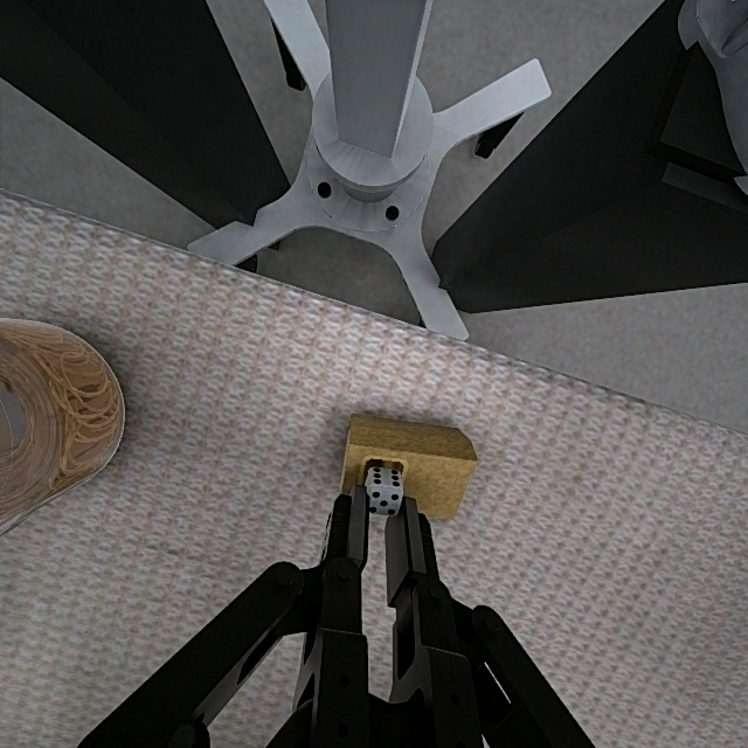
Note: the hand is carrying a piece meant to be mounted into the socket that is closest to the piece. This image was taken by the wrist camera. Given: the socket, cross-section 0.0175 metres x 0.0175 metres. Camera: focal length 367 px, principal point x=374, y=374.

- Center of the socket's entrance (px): x=382, y=474
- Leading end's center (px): x=382, y=479
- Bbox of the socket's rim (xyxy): [360, 457, 405, 490]
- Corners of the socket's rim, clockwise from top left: x=366, y=457, x=405, y=462, x=397, y=490, x=360, y=485
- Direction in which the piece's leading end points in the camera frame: [-0.02, -0.38, 0.93]
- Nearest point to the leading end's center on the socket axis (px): x=382, y=479
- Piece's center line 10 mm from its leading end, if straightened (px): x=382, y=497
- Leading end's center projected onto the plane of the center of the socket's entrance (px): x=382, y=474

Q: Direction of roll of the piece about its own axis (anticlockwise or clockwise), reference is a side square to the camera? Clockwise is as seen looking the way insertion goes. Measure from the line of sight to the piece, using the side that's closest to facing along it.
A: Clockwise

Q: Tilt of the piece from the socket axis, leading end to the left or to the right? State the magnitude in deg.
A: Left, 1.3°

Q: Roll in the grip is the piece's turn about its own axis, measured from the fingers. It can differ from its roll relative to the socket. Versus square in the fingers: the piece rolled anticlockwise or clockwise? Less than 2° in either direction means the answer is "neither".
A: Anticlockwise
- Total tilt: 7.8°
